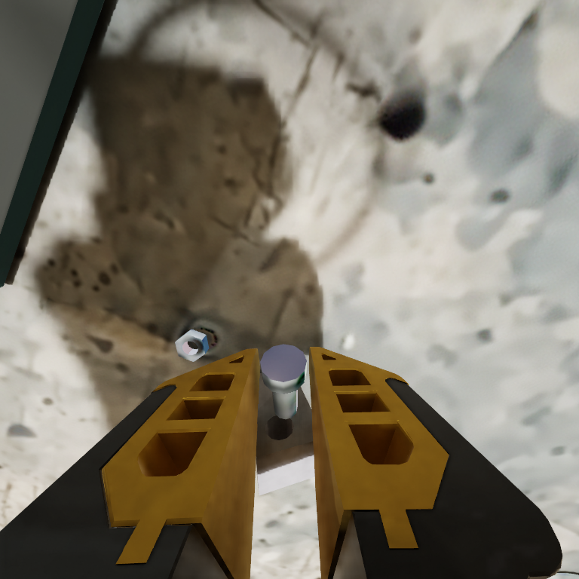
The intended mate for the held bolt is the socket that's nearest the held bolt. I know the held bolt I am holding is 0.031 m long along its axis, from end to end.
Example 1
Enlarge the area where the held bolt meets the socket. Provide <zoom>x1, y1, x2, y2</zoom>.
<zoom>200, 270, 380, 450</zoom>
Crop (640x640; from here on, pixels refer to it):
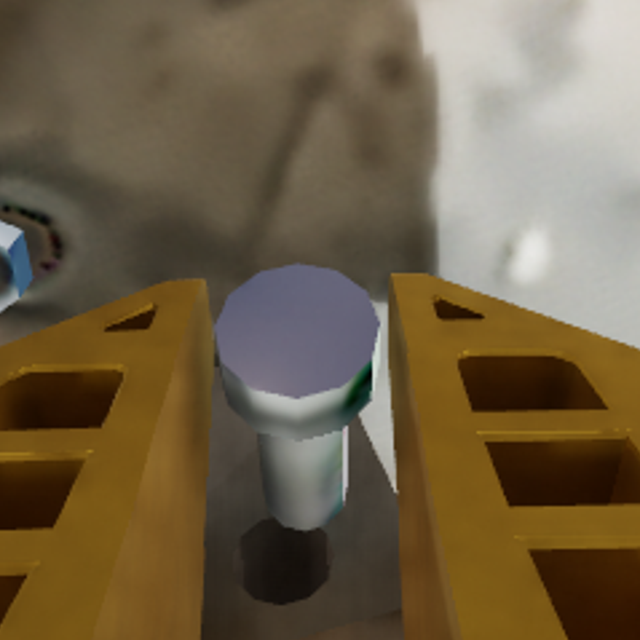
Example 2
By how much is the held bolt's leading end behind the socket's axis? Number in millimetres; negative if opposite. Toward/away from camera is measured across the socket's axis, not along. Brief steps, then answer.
Leading end at (304, 487), socket at (283, 557)
Gap along the axis ≈ 5.0 mm
Pushed straight in, it lands at (305, 518)
Its miss has a component of 36.9 px away from the viewer
Scale that way ≈ 6.69 px/mm
Offset = 36.9 / 6.69 = 5.5 mm
Answer: 5.5
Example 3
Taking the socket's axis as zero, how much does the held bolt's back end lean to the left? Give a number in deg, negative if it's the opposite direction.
1
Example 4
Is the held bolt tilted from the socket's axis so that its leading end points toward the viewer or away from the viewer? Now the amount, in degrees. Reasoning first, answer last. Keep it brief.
Leading end at (304, 487)
30 mm back along its center line: (297, 331)
If it were straight, that would be at (297, 280)
The difference has a component of 41.2 px toward the viewer
At about 4.9 px/mm, that's 41.2 / 4.9 = 8.4 mm
Its back end leans asin(8.4 / 30) = 16° that way, so its leading end points away from the viewer
Answer: Away, 16 degrees
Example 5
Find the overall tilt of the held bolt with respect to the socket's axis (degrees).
16 degrees
